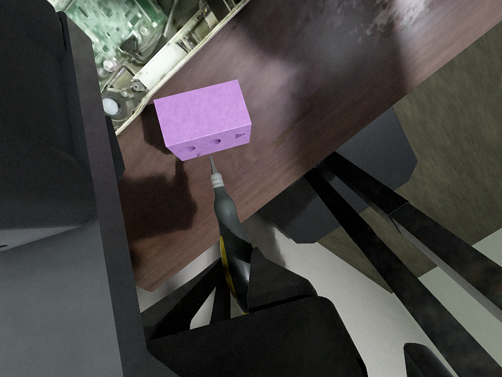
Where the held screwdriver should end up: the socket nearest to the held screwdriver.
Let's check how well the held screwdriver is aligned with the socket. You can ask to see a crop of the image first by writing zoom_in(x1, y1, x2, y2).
zoom_in(150, 110, 250, 210)
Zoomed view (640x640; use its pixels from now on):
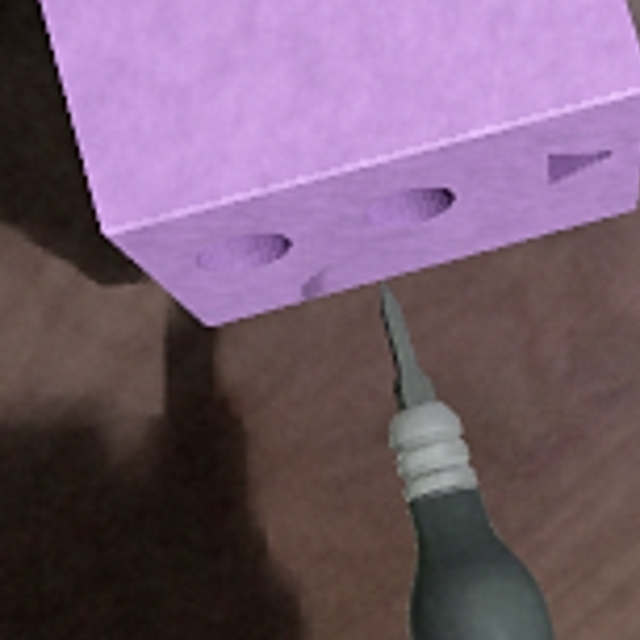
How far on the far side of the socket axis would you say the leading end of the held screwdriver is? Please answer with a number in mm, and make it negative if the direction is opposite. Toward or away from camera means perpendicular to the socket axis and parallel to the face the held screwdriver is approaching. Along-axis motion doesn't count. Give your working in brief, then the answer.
Leading end at [382, 282], socket at [409, 208]
Gap along the axis ≈ 8.5 mm
Pushed straight in, it lands at [362, 210]
Its miss has a component of 8.9 px towards the camera
Scale that way ≈ 3.42 px/mm
Offset = 8.9 / 3.42 = 2.6 mm
So: -2.6
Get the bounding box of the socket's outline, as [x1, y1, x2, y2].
[363, 186, 455, 228]
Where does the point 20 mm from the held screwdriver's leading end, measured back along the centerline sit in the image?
[432, 455]
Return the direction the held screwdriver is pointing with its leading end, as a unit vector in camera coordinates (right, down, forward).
[-0.29, -0.95, 0.11]
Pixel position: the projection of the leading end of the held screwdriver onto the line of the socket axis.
[430, 278]
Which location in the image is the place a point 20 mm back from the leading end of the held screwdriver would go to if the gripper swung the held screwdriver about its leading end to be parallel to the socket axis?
[433, 455]
